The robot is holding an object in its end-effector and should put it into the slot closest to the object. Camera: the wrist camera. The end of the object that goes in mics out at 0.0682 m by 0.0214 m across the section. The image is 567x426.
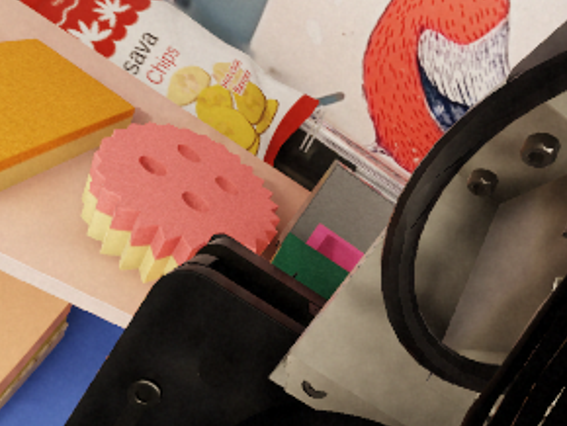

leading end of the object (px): (326, 274)
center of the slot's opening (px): (362, 277)
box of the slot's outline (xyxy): [307, 233, 414, 318]
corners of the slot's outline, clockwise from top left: (328, 233), (414, 293), (393, 318), (307, 261)
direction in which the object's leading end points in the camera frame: [0.05, -0.31, 0.95]
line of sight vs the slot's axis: 23 deg
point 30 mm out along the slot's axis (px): (367, 297)
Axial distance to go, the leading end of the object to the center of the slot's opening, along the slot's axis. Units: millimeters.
Hard to tell at this size: probably 0 to 7 mm. A closer look would settle it.
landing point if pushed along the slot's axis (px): (326, 273)
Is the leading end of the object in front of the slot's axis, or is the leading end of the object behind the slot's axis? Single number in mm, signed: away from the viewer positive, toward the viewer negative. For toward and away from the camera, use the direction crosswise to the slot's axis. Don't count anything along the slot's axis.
-6.0
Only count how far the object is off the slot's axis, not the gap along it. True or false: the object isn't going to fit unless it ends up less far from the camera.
False
